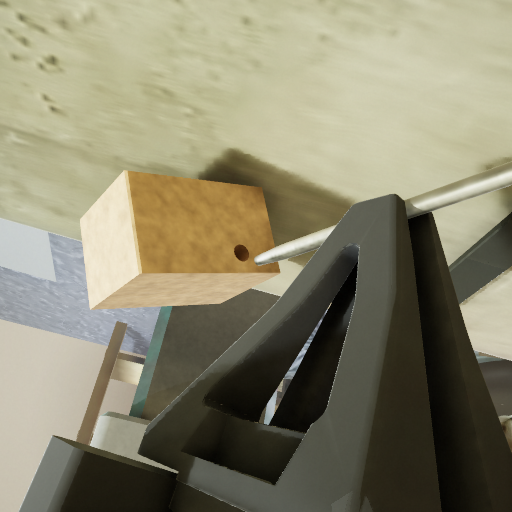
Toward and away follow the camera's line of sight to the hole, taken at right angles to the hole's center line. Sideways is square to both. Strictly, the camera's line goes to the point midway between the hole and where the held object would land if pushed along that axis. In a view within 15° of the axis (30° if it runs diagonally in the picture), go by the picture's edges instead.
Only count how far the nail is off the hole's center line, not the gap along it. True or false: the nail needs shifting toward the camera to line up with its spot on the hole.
True
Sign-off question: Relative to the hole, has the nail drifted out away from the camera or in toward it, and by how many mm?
Out away from the camera, 2.8 mm
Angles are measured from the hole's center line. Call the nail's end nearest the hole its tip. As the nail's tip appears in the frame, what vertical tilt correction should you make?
Tip tilted down
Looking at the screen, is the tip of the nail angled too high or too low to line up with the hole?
Too high
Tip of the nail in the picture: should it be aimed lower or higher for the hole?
lower
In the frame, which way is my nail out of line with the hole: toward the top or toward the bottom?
bottom
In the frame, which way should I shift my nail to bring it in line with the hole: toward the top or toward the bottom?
top
